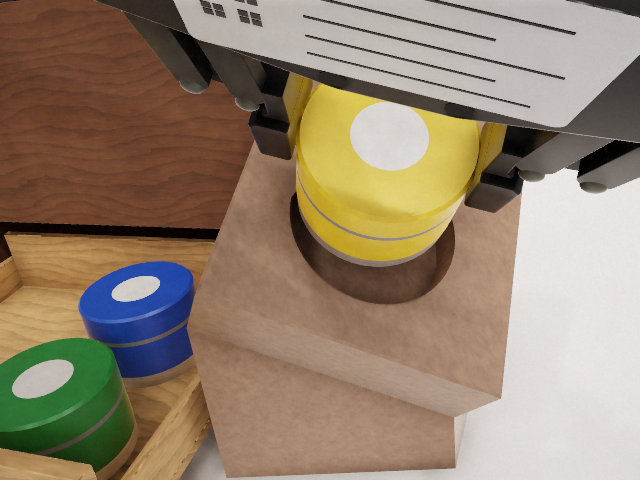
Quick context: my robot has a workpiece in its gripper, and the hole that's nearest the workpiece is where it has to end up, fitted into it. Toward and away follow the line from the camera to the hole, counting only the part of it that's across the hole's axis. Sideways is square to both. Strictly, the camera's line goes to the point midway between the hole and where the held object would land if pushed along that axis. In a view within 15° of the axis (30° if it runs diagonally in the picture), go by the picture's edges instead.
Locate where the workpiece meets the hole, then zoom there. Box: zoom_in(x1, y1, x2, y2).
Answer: zoom_in(190, 80, 500, 390)
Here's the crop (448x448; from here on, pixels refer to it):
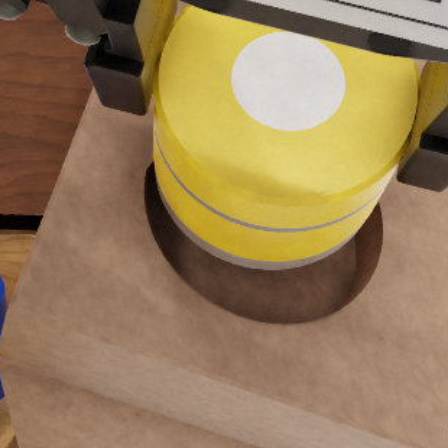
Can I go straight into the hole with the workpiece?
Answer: No. Swing the workpiece's rear end 9° right and 11° away from the camera, pivoting on its leading end. Move the workpiece 4 mm right. Then slide it straight in.
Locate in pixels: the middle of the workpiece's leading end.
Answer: (266, 164)
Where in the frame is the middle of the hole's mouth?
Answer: (267, 205)
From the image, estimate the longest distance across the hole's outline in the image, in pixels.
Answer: 253 px
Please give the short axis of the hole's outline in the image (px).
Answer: 208 px
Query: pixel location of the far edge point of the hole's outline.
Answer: (323, 125)
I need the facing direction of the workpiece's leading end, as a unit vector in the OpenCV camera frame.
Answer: [-0.03, 0.37, 0.93]
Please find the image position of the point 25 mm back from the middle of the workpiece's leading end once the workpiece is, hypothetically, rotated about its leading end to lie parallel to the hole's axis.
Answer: (325, 79)
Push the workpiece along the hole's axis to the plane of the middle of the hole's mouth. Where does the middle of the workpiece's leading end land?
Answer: (253, 184)
